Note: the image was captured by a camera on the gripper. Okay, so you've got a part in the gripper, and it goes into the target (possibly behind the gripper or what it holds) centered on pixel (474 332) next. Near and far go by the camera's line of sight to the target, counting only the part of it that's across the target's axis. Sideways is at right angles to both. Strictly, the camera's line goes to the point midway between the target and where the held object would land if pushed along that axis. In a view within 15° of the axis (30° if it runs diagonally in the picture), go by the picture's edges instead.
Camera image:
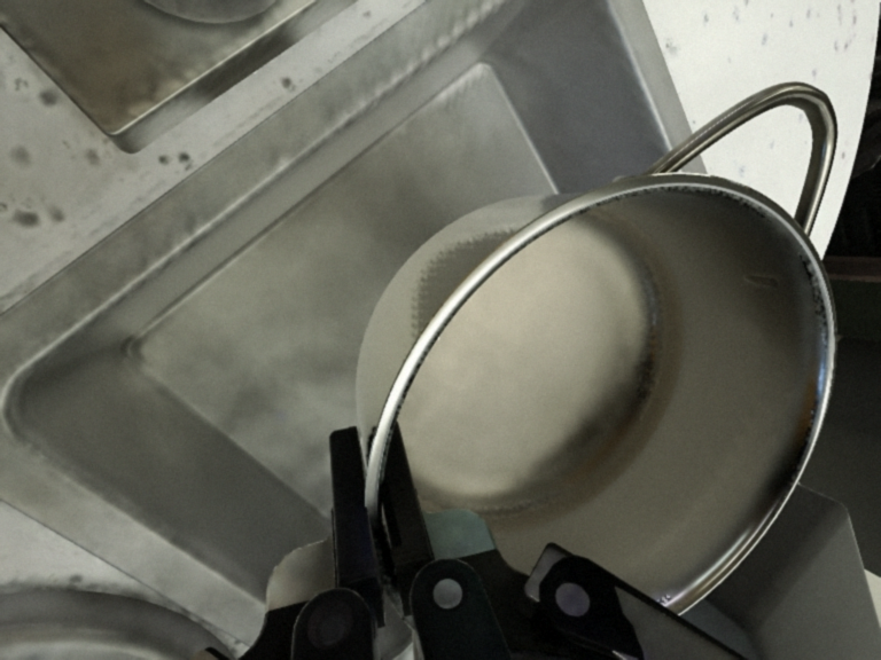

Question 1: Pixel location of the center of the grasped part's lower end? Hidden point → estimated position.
(516, 365)
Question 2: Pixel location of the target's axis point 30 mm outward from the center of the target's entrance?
(521, 350)
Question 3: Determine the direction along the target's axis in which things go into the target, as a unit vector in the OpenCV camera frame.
[-0.40, -0.18, 0.90]
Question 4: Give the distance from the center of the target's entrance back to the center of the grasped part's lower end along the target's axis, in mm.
8.3
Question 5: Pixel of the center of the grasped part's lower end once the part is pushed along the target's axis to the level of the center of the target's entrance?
(504, 359)
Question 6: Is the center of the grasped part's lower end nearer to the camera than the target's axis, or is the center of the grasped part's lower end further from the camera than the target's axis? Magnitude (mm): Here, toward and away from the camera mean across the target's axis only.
16.9 mm further
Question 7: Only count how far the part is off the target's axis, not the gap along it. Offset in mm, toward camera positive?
-16.9 mm
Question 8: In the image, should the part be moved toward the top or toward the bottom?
Top
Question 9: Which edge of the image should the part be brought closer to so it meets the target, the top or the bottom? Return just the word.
top
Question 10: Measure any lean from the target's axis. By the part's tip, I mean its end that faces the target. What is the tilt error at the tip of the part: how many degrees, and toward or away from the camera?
2.3° away from the camera
